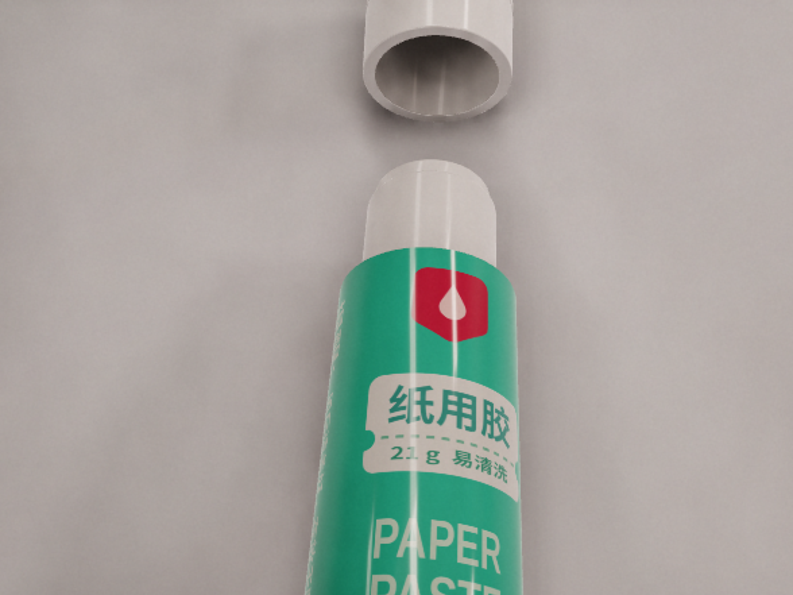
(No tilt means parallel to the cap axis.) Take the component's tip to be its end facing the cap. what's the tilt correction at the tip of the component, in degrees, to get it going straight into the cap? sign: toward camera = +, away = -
+11°
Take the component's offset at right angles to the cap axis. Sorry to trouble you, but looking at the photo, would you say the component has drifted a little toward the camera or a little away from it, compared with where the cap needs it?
toward
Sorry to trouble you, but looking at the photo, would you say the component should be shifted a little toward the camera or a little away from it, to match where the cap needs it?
away
